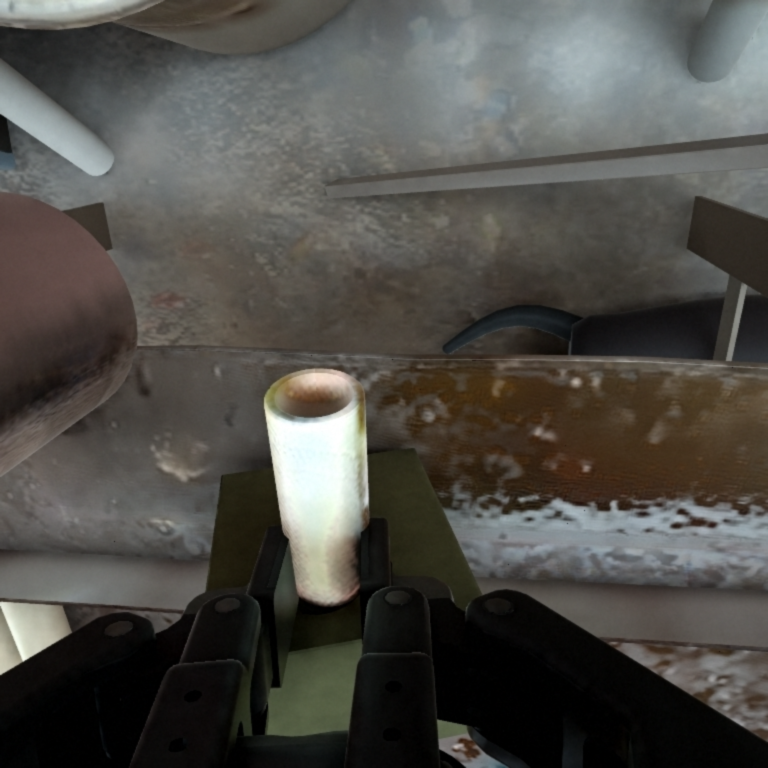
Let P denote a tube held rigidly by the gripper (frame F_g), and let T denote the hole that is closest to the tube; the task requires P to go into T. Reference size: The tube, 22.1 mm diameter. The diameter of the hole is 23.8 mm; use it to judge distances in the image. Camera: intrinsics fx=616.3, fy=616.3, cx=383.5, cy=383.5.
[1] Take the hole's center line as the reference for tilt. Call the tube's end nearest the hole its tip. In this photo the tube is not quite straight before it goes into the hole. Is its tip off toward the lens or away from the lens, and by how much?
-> Away from the lens, 11°
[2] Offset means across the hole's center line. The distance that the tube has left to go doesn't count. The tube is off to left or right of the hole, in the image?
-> Right
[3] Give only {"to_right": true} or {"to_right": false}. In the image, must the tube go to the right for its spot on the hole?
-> {"to_right": false}
